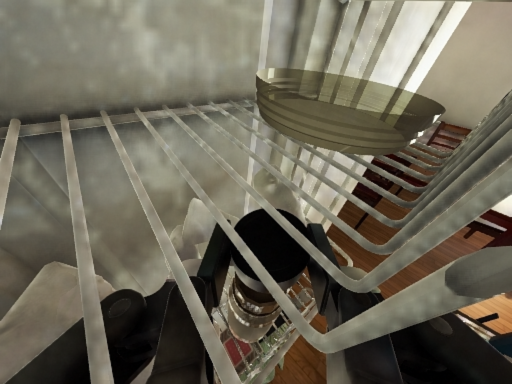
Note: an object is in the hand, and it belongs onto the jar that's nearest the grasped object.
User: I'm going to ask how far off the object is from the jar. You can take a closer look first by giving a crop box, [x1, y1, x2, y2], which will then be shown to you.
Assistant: [190, 220, 320, 350]
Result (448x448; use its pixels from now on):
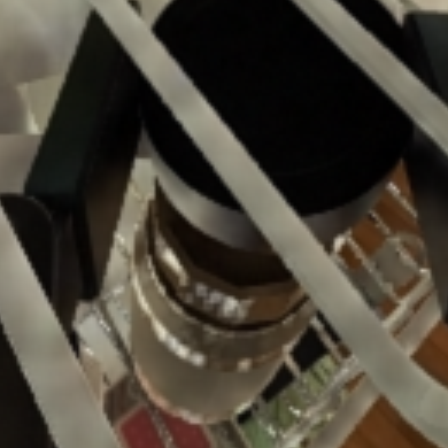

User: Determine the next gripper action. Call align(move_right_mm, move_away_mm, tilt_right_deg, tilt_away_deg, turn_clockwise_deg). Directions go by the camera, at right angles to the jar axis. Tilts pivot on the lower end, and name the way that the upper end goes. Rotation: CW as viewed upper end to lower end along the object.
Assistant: align(-0.4, -2.0, 5, 7, 0)
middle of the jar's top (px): (248, 191)
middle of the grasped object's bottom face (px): (271, 116)
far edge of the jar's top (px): (271, 110)
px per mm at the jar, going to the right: 4.9
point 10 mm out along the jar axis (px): (254, 169)
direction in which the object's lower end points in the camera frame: [0.02, 0.69, 0.72]
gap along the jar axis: 26.5 mm
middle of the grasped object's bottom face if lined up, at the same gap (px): (266, 125)
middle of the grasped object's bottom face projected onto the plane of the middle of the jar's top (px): (252, 183)
